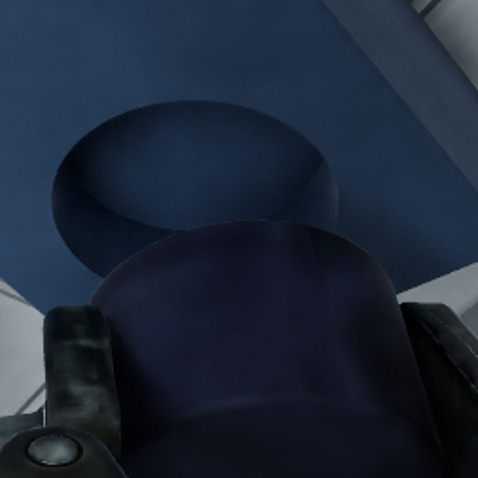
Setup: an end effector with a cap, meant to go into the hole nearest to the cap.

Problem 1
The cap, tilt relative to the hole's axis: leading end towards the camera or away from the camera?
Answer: Towards

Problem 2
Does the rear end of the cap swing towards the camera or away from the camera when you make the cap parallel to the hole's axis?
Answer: Towards
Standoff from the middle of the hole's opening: 23 mm
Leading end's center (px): (237, 319)
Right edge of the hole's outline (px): (338, 207)
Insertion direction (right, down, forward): [0.12, -0.64, 0.76]
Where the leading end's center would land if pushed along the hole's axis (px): (232, 204)

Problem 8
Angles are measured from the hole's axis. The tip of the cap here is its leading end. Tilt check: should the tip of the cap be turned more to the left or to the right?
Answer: right

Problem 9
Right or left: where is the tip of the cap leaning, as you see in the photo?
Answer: left
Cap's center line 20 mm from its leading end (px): (259, 447)
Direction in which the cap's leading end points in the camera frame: [0.01, -0.67, 0.74]

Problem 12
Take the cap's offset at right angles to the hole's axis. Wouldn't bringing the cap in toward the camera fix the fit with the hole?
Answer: No

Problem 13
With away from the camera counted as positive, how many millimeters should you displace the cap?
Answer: 1 mm
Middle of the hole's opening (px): (192, 208)
